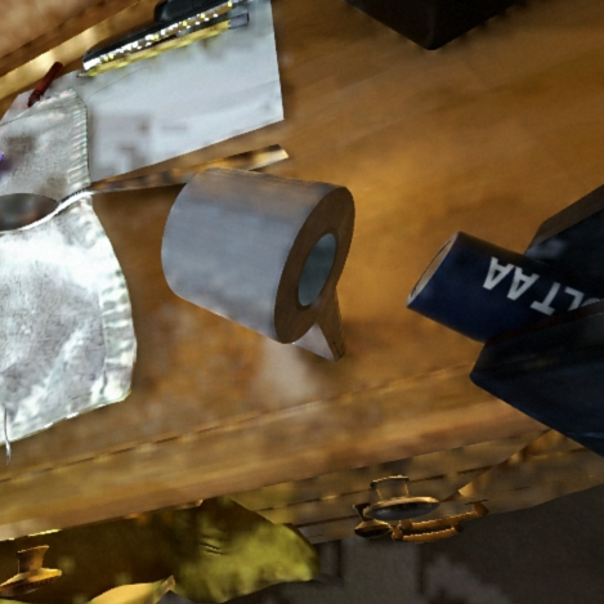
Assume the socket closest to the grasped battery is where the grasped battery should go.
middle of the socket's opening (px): (317, 270)
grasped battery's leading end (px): (428, 269)
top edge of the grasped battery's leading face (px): (456, 229)
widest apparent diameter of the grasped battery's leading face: 94 px
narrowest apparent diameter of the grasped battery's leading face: 10 px
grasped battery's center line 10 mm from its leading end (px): (495, 298)

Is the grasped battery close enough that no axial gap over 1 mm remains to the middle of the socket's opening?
no
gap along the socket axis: 18.6 mm
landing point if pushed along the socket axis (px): (320, 241)
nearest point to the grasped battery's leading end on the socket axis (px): (417, 301)

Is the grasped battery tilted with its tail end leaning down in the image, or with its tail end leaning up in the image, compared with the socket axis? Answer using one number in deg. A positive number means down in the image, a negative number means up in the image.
9.5

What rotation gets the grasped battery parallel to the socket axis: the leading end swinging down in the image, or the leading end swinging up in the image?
down

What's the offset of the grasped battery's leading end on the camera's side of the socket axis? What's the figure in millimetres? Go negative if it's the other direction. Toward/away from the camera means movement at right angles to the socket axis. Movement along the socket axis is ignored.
4.0

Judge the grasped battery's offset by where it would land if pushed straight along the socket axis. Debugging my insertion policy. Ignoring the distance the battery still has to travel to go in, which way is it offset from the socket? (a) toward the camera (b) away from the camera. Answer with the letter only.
a

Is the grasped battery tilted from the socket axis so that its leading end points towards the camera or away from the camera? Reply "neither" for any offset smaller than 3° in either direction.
towards

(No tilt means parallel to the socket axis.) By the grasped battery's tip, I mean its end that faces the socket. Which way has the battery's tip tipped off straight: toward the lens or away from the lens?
Toward the lens, by 12.9°.
